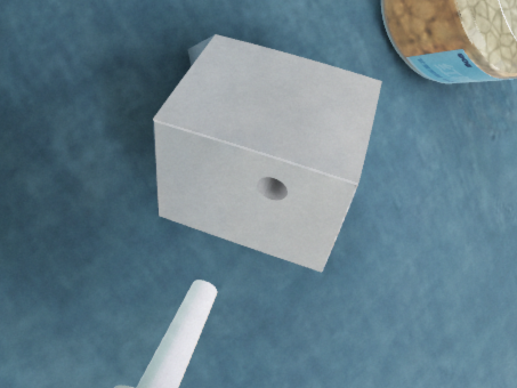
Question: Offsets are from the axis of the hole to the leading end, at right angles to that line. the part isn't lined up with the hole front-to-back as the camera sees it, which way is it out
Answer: back, away from the camera

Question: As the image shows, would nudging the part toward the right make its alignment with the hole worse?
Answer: No

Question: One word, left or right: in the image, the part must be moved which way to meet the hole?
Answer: right
